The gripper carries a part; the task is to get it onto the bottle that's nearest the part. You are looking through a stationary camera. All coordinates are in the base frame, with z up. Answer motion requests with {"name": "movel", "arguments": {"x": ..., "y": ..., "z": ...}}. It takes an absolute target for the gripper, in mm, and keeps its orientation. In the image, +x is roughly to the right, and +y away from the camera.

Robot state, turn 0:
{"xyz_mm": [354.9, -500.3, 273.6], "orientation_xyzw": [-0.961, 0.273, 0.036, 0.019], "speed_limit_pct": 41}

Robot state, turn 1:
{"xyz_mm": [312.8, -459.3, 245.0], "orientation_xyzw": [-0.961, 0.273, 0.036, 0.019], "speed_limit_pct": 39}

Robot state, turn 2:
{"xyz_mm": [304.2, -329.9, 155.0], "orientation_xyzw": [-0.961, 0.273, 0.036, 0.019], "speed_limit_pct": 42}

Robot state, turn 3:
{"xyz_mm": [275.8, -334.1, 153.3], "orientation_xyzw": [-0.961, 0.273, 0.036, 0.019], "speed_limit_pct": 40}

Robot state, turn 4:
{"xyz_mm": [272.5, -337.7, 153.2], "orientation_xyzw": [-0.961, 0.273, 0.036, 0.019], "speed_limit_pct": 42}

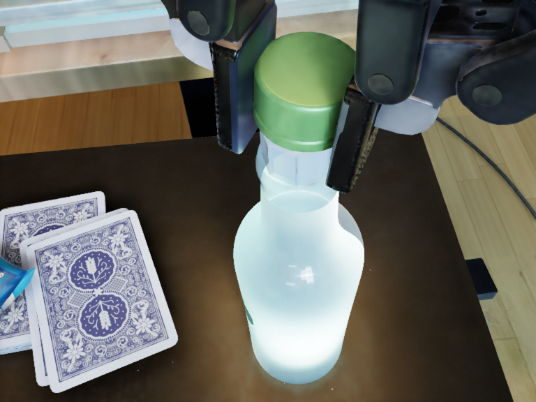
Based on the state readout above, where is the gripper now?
[272.5, -337.7, 153.2]
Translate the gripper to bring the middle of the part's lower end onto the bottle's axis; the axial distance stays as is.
{"name": "movel", "arguments": {"x": 271.0, "y": -340.7, "z": 153.2}}
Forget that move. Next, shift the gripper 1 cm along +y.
{"name": "movel", "arguments": {"x": 272.5, "y": -327.7, "z": 153.2}}
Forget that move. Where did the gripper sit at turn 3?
[275.8, -334.1, 153.3]
